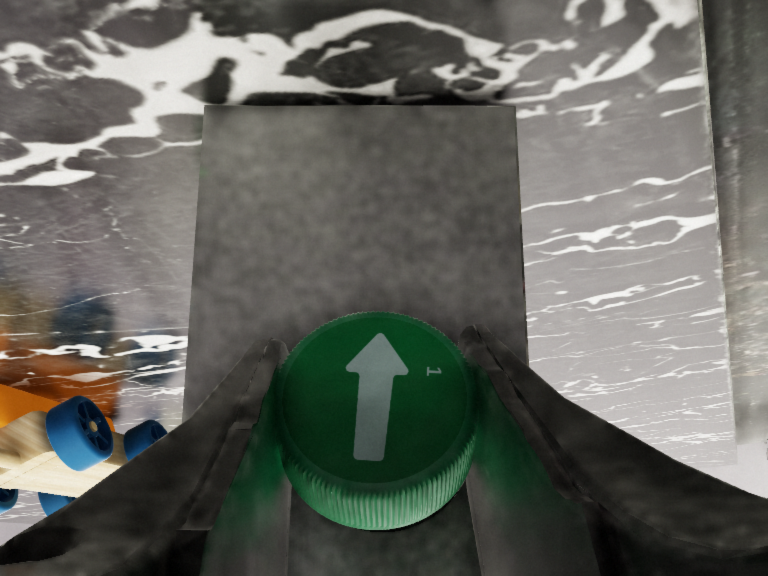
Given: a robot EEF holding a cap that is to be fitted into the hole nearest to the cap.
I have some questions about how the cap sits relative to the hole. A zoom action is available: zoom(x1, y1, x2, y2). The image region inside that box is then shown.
zoom(180, 236, 520, 576)
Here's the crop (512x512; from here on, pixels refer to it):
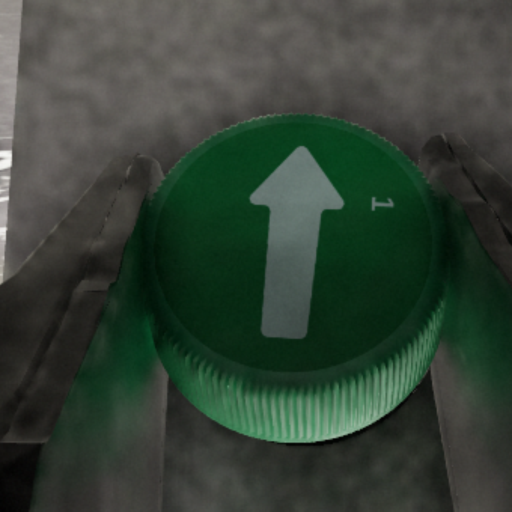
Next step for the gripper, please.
Swing the cap's back end 15° toward the bottom of the picture, pivoting on its leading end. Shift the cap 3 mm toward the top of the picture. Then slide it straight in.
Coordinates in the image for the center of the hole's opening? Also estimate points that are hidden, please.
(304, 303)
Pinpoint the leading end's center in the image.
(297, 299)
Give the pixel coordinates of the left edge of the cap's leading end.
(149, 300)
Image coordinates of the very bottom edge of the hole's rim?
(304, 446)
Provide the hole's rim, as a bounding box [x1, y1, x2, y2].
[166, 170, 442, 446]
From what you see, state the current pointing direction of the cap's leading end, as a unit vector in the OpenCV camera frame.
[0.02, 0.56, 0.83]
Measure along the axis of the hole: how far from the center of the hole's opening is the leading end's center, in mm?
Can't tell exactly from nearly end-on: about 17 to 34 mm. A look from the side would settle it.
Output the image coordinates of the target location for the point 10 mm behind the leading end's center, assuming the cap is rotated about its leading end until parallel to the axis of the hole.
(296, 281)
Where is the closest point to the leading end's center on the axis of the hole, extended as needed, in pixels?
(304, 267)
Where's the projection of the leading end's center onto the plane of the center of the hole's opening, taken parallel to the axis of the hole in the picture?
(297, 331)
